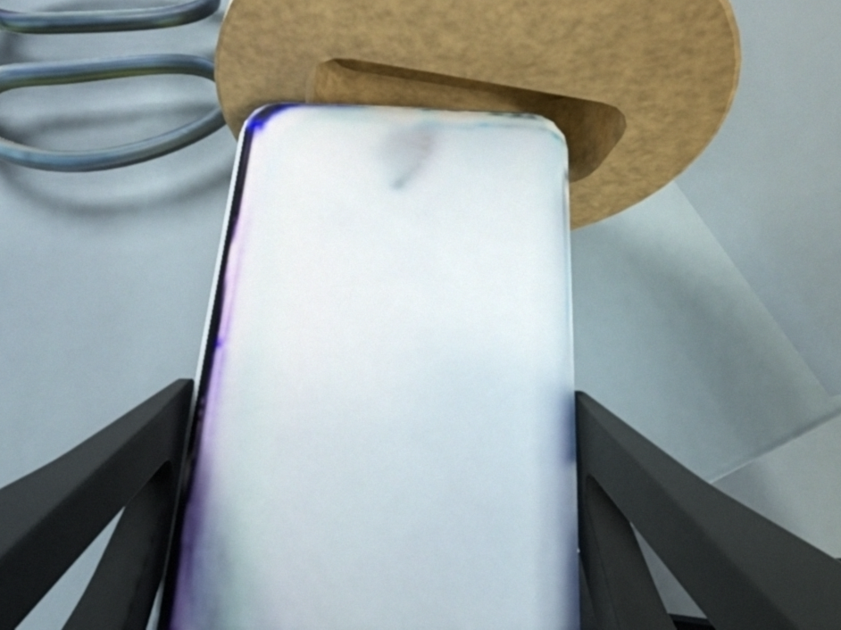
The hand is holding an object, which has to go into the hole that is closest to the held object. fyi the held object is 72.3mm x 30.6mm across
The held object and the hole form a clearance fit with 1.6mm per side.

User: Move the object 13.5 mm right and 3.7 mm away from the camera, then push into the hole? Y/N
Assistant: No. Tilt the object's rear end 13.3 degrees towards the camera, pivoting on its leading end. Roll it 10.7 degrees clockwise, as seen from its rear end. Then make that move, and push it straight in.
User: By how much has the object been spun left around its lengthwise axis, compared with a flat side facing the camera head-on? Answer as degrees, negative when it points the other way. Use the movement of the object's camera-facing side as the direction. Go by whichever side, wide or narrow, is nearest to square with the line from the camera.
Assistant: 4.1
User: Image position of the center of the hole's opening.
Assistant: (460, 128)
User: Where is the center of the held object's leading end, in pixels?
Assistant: (404, 123)
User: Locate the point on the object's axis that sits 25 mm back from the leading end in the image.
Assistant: (396, 224)
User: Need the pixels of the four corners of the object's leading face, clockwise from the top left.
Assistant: (262, 96), (549, 106), (532, 148), (284, 138)
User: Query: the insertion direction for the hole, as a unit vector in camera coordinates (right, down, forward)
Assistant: [0.09, -0.84, 0.54]
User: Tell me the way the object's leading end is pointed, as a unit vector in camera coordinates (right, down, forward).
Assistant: [0.08, -0.94, 0.33]
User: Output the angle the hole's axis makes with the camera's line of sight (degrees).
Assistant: 49.5
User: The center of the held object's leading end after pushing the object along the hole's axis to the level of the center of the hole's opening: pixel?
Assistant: (404, 116)
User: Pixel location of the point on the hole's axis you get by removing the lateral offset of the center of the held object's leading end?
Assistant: (460, 136)
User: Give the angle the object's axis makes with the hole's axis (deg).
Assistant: 13.3
